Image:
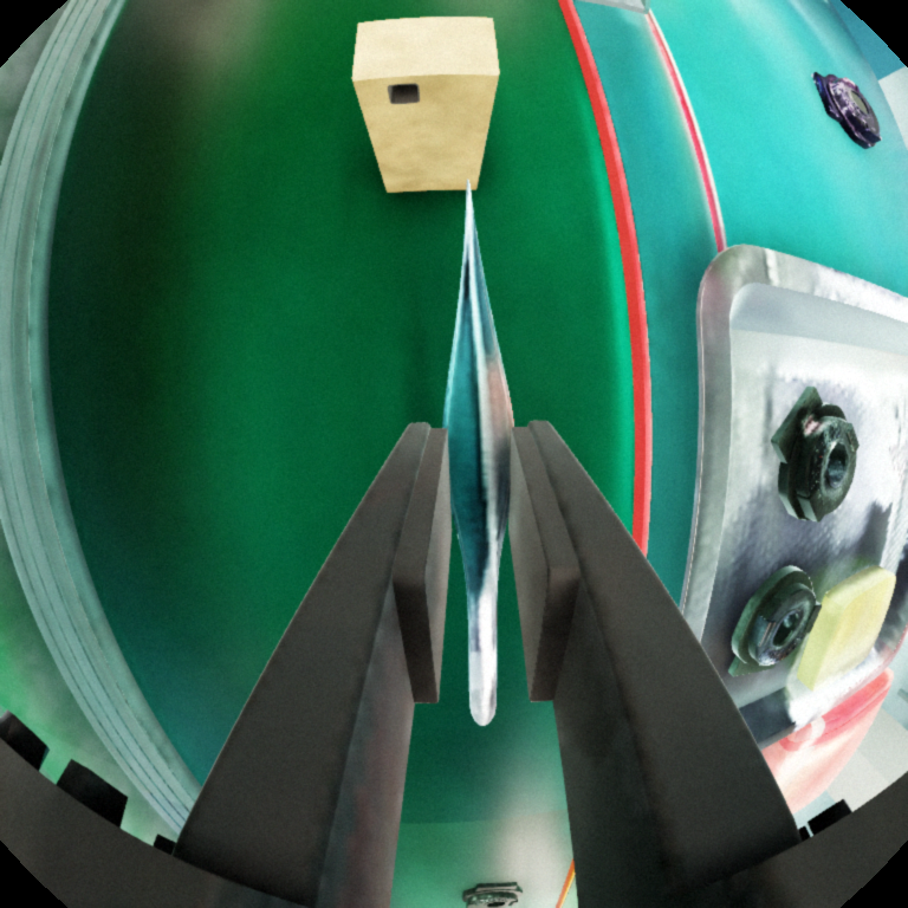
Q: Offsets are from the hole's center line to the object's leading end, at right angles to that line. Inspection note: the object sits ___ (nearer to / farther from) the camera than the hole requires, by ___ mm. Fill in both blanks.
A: Nearer to, 4 mm
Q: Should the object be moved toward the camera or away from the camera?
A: away from the camera
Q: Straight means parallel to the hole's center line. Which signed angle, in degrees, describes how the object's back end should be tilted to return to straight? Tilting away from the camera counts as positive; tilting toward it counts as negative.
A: -2°
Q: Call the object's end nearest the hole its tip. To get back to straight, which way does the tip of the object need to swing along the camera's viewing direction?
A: Away from the camera
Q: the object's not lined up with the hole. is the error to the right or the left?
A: to the right
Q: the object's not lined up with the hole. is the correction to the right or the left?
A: to the left
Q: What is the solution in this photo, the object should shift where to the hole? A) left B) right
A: A
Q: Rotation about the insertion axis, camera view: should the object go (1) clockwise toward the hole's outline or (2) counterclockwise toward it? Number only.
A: 1
